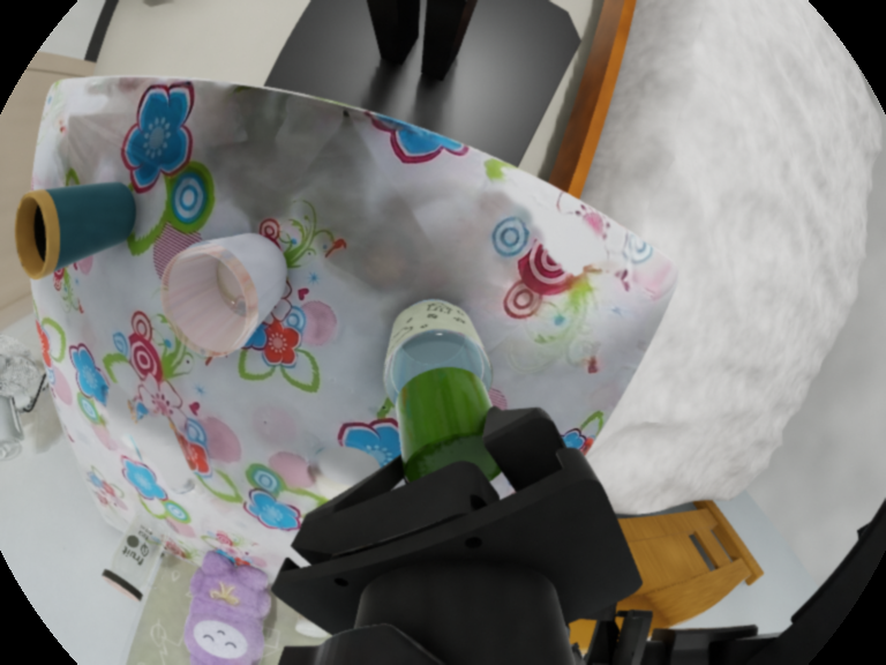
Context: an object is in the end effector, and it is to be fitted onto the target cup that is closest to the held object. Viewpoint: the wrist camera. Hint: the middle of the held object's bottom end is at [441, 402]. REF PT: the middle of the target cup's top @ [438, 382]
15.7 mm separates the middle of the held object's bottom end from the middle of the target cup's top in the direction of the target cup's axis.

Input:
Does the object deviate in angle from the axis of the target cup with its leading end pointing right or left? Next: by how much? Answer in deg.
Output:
Left, 4°
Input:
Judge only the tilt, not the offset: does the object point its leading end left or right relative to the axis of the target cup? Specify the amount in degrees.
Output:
Left, 4°
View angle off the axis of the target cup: 32°
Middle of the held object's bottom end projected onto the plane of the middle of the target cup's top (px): [439, 387]
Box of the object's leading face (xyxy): [396, 367, 486, 432]
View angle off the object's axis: 46°
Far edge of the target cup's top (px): [444, 423]
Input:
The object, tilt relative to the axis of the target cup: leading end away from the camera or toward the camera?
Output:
Toward
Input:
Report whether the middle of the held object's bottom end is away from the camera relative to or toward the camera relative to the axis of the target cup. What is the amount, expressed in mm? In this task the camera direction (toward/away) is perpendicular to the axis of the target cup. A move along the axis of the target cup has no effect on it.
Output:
Away, 3.7 mm
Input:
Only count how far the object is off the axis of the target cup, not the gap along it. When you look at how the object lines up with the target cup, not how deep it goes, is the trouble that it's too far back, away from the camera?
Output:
Yes
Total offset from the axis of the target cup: 3.7 mm
